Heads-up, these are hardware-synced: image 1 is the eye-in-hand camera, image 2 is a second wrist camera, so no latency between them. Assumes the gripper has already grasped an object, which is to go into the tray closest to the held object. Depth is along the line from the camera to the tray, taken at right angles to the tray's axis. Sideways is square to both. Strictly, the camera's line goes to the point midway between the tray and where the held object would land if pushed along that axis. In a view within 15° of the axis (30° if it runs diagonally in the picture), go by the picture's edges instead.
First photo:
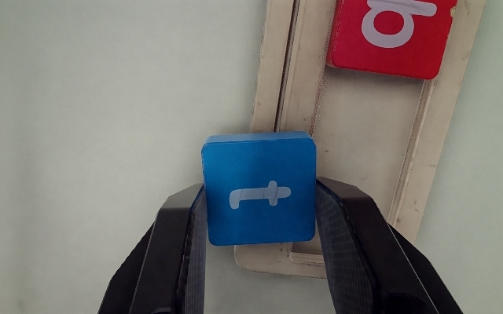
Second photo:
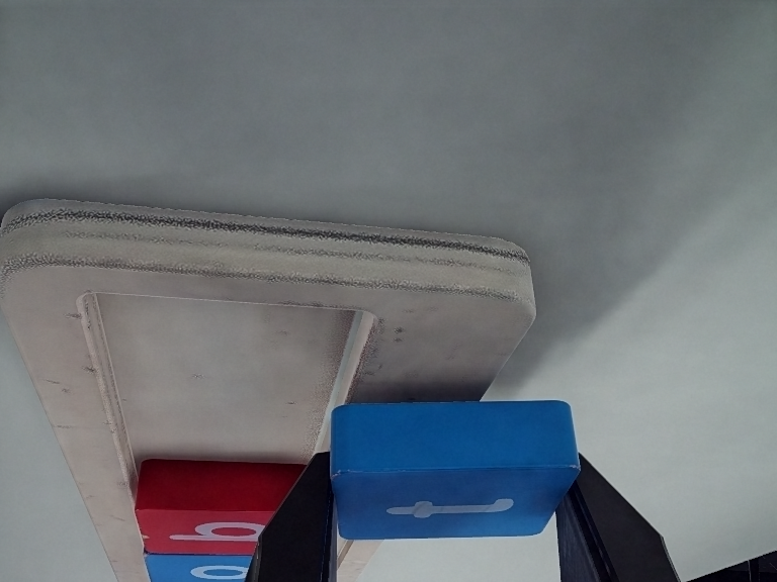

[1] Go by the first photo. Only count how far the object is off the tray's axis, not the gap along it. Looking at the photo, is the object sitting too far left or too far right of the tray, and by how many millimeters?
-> Too far left, 28.5 mm
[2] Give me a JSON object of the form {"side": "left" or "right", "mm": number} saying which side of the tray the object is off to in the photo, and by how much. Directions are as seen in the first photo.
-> {"side": "left", "mm": 28.5}
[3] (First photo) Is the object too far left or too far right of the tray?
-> left
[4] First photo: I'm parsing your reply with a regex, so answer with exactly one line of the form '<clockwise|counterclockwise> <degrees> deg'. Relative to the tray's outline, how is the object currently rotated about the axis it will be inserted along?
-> counterclockwise 10 deg
